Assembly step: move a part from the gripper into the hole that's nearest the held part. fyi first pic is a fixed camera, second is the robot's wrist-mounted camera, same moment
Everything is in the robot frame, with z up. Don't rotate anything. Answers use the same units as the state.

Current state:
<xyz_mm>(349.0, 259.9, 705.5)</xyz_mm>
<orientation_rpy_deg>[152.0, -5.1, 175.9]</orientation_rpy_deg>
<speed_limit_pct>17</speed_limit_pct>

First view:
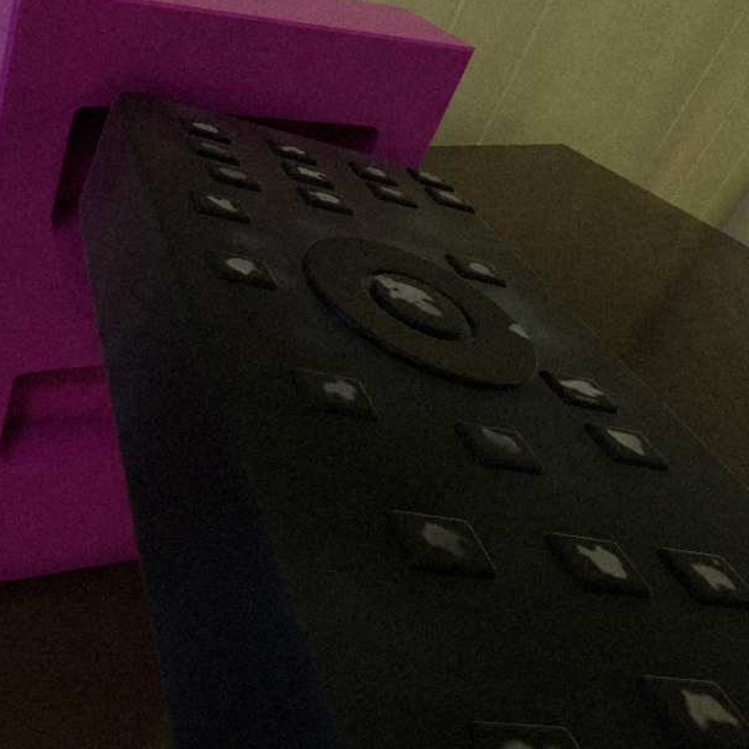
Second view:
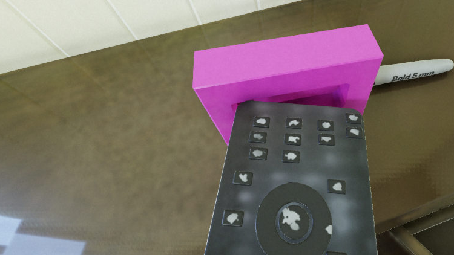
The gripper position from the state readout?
(349.0, 259.9, 705.5)
